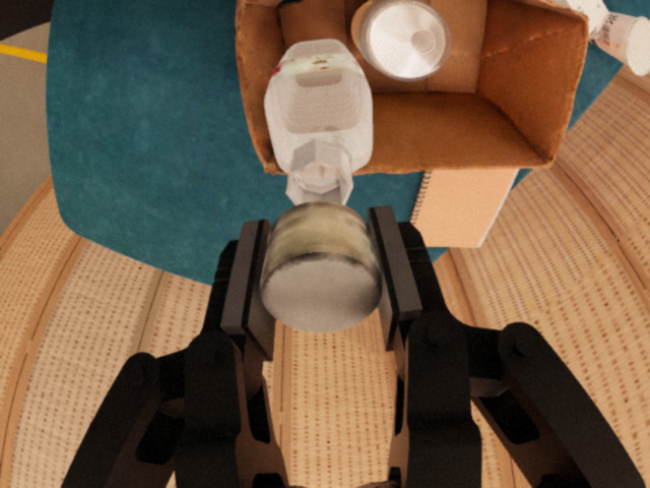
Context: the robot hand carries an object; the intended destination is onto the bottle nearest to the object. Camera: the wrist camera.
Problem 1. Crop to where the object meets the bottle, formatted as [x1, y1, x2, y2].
[210, 100, 460, 350]
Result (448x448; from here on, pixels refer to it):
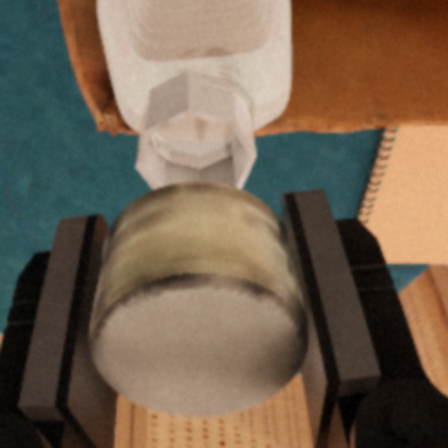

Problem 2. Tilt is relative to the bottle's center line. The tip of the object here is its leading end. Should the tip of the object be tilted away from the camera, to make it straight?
No

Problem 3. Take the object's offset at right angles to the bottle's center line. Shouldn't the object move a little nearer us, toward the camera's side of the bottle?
No

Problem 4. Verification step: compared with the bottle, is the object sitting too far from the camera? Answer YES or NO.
NO
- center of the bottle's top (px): [195, 161]
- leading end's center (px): [197, 263]
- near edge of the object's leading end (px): [195, 180]
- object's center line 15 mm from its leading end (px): [198, 327]
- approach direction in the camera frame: [-0.03, -0.74, 0.68]
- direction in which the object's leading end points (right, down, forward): [-0.03, -0.61, 0.79]
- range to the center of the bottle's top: 11.4 cm
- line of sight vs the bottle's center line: 37°
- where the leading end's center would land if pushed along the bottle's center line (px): [194, 152]
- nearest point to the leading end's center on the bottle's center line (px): [199, 273]
